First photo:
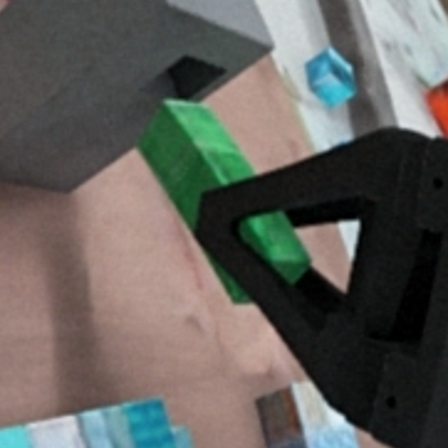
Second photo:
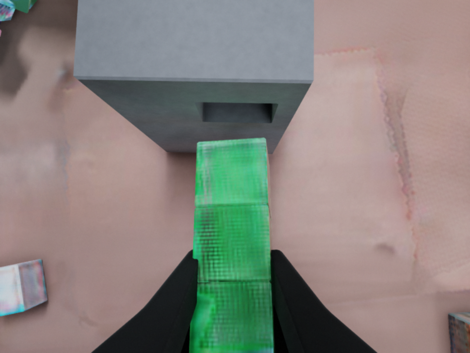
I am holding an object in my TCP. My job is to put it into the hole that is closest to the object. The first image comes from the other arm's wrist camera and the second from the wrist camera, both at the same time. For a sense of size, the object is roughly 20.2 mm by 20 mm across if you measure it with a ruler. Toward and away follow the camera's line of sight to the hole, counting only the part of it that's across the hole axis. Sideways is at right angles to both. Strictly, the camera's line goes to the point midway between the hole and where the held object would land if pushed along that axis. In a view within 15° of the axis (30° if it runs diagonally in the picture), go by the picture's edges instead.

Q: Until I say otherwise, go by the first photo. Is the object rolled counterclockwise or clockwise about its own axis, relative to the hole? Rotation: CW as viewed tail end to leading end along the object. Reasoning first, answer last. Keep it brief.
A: Across its leading end, its midline runs from (155, 147) to (186, 101)
Matched to the hole, that would run from (153, 147) to (189, 101)
So it's rolled about 7° counterclockwise
Answer: Counterclockwise
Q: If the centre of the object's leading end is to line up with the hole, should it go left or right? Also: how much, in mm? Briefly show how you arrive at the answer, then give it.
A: Leading end at (171, 124), hole at (183, 80)
Gap along the axis ≈ 10.0 mm
Pushed straight in, it lands at (160, 96)
Its miss has a component of 27.3 px left
Scale that way ≈ 3.08 px/mm
Offset = 27.3 / 3.08 = 8.9 mm
Answer: Right, 8.9 mm
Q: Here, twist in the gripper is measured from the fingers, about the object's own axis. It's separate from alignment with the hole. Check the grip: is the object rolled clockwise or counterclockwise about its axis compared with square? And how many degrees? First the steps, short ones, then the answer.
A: Across its leading end, its midline runs from (155, 147) to (186, 101)
Square in the fingers, that would run from (153, 147) to (189, 101)
So it's rolled about 7° counterclockwise
Answer: Counterclockwise, 7°
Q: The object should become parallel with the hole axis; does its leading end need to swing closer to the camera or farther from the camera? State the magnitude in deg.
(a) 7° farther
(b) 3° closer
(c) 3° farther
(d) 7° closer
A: d
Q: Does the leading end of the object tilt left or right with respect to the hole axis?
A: Left
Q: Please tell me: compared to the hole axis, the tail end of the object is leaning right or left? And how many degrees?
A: Right, 14°
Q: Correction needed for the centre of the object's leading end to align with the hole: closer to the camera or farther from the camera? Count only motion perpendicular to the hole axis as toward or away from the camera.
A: Closer
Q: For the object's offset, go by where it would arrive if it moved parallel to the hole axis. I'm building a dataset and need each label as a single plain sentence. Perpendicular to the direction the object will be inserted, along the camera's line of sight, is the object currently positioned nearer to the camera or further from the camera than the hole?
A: It is positioned further from the camera.
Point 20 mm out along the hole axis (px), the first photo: (205, 138)
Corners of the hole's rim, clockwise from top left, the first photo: (137, 90), (185, 54), (229, 70), (181, 104)
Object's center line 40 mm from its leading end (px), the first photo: (239, 226)
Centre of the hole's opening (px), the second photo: (236, 113)
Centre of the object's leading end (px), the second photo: (235, 153)
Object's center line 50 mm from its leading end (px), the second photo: (235, 324)
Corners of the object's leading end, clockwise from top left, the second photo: (196, 141), (265, 136), (269, 164), (210, 167)
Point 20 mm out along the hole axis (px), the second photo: (235, 182)
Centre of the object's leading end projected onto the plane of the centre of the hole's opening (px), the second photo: (236, 122)
